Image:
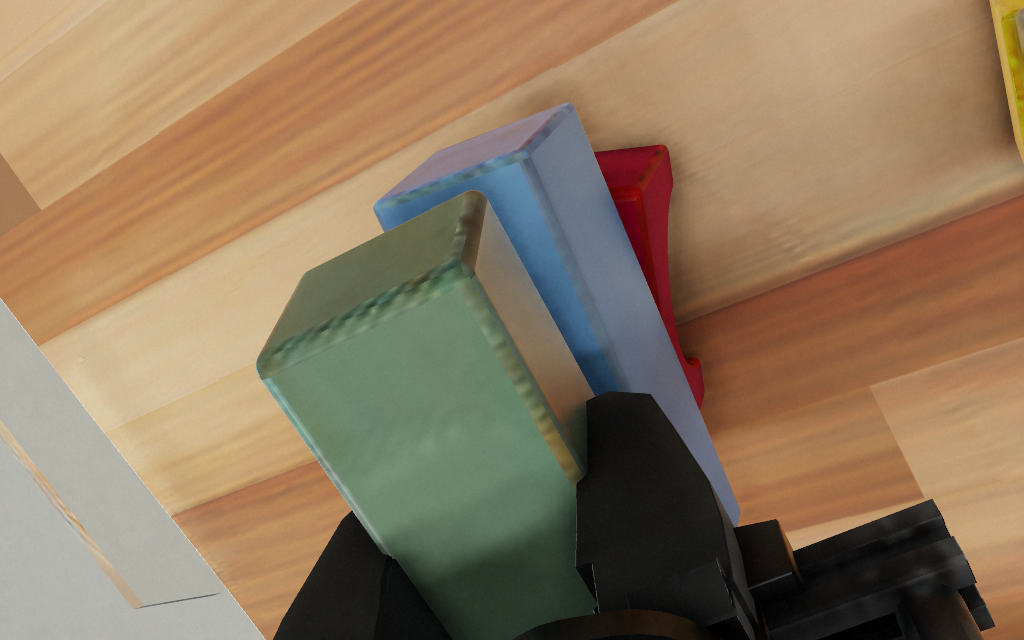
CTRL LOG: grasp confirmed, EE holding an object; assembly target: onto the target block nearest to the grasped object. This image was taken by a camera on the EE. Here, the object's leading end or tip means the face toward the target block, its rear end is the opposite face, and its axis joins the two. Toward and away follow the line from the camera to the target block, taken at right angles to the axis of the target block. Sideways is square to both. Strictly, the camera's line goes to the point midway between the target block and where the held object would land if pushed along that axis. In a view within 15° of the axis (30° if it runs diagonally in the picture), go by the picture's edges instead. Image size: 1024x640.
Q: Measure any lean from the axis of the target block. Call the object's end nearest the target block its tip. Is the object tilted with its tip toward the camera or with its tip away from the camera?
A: It's tilted 9° with its tip away from the camera.

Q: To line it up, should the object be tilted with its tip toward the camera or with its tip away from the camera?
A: Tilt it 9° with its tip toward the camera.

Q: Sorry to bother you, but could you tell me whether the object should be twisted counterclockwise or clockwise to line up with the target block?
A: Clockwise

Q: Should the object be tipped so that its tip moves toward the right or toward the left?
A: Its tip should move toward the right.

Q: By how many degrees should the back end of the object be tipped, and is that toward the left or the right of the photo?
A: 14°, toward the left.
